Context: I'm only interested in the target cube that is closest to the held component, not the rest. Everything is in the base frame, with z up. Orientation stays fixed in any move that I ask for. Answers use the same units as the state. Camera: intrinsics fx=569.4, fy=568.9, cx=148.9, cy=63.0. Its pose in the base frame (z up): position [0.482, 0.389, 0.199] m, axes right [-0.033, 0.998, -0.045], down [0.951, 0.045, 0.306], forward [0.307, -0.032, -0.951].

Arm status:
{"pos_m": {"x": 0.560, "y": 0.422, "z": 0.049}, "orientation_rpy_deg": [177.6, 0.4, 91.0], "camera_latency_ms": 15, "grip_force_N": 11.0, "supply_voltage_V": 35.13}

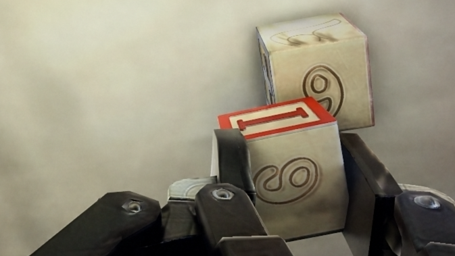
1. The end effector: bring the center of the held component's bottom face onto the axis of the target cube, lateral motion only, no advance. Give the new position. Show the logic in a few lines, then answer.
Now at {"x": 0.560, "y": 0.422, "z": 0.049}
Move by {"x": -0.019, "y": 0.015, "z": 0.000}
x: 0.560 - 0.019 = 0.541
y: 0.422 + 0.015 = 0.437
z: 0.049 + 0.000 = 0.049
Final answer: {"x": 0.541, "y": 0.437, "z": 0.049}
